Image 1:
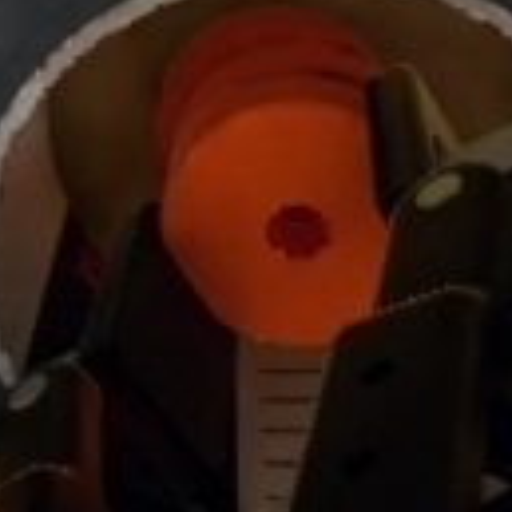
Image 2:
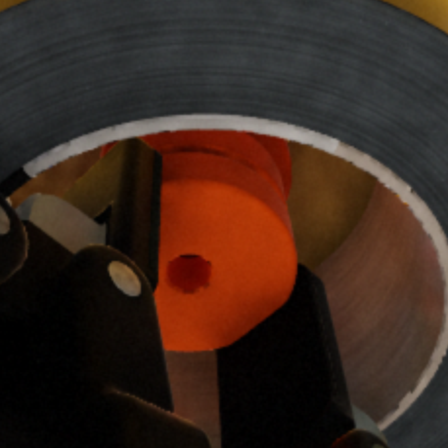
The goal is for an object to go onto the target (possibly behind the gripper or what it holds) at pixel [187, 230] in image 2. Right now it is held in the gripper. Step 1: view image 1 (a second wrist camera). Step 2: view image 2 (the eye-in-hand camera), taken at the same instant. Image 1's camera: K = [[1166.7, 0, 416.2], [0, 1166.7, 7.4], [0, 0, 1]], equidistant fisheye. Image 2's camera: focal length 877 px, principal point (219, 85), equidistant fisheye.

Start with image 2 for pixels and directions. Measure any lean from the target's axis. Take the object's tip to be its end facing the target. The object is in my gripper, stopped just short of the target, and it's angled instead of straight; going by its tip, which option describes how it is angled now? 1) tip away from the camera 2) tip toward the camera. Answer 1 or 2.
1
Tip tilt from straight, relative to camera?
3° away from the camera.
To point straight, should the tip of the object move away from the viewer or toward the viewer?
toward
